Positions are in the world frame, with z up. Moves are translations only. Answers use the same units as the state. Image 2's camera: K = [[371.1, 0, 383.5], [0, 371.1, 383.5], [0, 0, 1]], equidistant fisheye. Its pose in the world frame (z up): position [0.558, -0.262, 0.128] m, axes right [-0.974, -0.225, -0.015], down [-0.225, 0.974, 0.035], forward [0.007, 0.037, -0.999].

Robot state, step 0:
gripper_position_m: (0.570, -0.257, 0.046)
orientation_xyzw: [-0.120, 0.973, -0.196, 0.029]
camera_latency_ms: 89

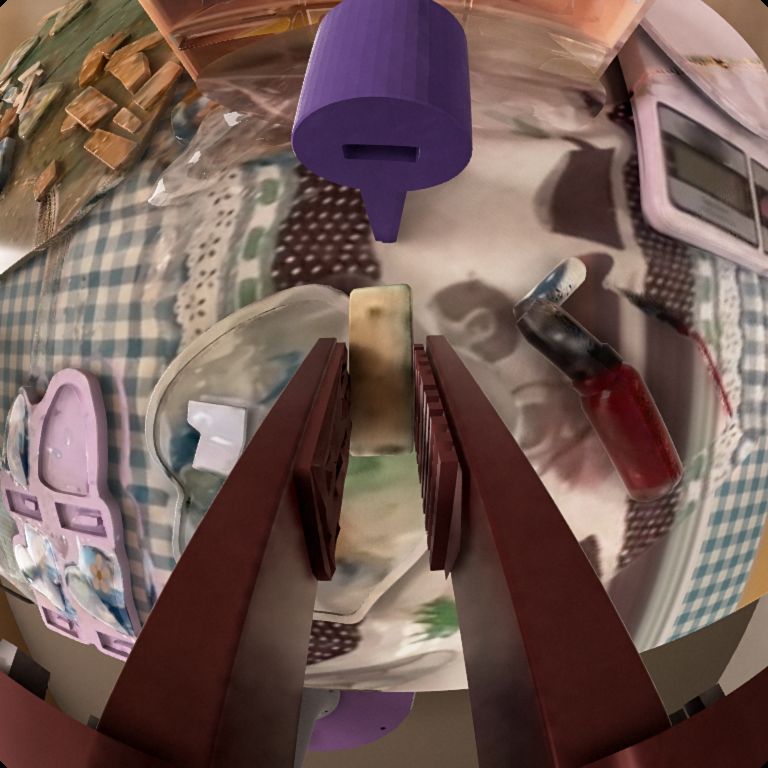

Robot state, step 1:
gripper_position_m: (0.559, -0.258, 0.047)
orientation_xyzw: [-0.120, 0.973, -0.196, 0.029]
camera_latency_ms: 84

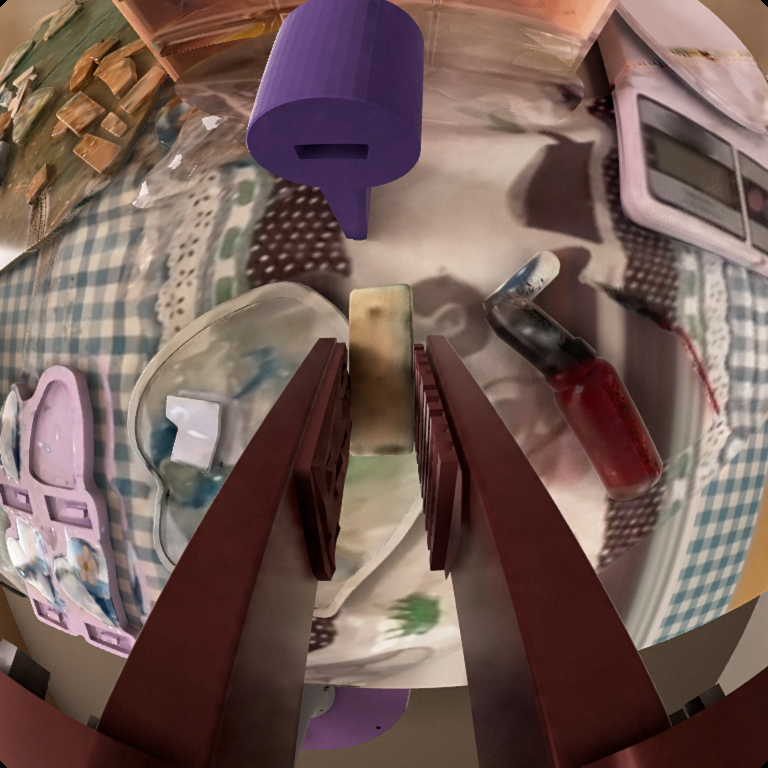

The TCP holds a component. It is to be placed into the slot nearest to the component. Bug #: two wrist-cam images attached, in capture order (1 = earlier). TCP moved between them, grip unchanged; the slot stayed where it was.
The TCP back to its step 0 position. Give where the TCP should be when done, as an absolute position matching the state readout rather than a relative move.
(0.570, -0.257, 0.046)
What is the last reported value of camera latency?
84 ms
